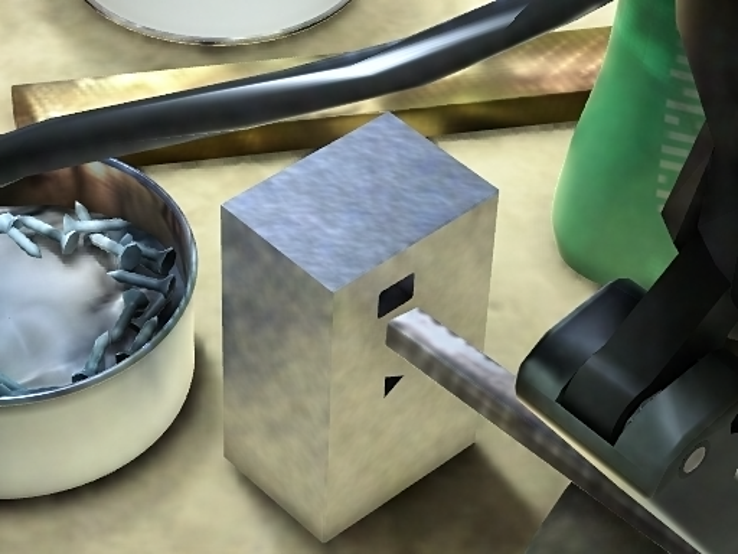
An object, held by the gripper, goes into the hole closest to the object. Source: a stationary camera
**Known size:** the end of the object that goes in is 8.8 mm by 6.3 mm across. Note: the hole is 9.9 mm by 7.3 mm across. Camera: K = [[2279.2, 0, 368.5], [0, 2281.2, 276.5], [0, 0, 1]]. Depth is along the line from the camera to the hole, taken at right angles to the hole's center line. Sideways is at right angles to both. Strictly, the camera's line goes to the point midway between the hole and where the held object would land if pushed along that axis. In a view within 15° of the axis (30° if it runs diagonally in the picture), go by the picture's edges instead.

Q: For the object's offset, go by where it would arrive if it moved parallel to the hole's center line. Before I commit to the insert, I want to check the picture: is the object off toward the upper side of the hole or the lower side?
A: It's off toward the lower side in the picture.
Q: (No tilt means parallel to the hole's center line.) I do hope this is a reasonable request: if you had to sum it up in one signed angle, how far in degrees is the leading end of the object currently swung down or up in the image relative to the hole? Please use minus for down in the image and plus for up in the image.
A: -2°
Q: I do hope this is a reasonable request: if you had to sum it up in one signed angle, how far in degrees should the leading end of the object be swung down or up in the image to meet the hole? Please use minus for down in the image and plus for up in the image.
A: +2°
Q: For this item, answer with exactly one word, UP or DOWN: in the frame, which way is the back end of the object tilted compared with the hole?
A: UP
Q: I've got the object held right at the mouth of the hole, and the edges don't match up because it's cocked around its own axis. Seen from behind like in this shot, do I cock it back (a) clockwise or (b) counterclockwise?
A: b
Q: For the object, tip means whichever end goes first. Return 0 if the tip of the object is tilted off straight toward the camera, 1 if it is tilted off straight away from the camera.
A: 1
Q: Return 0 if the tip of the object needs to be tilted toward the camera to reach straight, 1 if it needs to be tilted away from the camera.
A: 0
